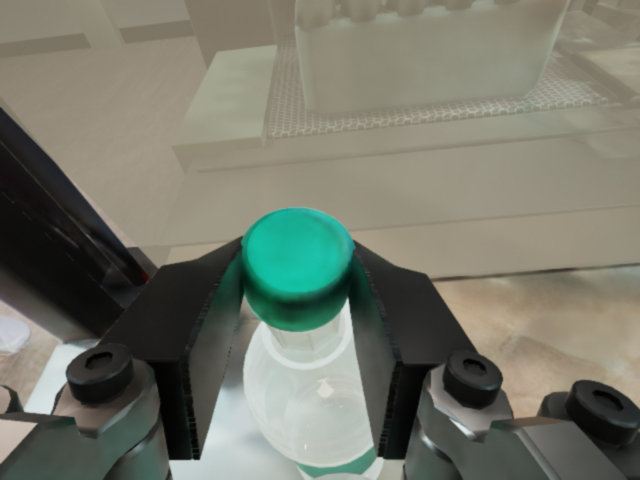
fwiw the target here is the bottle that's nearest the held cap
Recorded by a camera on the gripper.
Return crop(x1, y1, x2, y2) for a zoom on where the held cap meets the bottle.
crop(240, 200, 420, 380)
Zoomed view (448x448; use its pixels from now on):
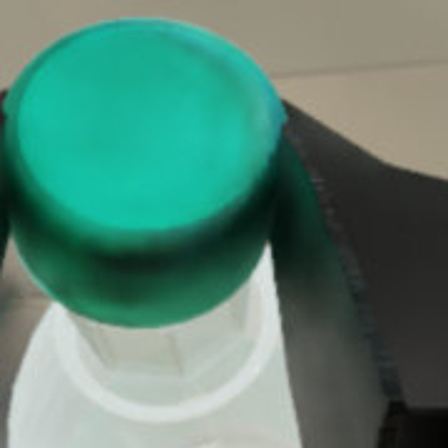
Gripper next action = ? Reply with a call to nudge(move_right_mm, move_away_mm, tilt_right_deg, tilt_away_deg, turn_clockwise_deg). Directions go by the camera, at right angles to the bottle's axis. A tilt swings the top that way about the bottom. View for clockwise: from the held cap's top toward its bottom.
nudge(-0.4, -0.1, -8, 7, 0)
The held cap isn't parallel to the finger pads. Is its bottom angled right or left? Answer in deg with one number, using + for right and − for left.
0
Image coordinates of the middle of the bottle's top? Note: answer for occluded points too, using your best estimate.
(148, 243)
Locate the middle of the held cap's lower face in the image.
(142, 205)
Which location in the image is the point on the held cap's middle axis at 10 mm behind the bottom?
(144, 159)
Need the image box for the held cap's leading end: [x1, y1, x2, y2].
[9, 101, 270, 329]
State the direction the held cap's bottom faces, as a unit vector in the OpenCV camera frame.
[-0.07, 0.60, 0.79]
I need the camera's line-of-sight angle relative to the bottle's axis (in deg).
34
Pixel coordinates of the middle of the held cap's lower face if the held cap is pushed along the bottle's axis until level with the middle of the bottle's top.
(151, 241)
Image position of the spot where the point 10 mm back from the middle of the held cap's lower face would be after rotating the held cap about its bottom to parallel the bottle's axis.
(128, 152)
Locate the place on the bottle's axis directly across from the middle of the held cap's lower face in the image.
(138, 206)
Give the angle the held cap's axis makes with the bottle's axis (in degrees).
11
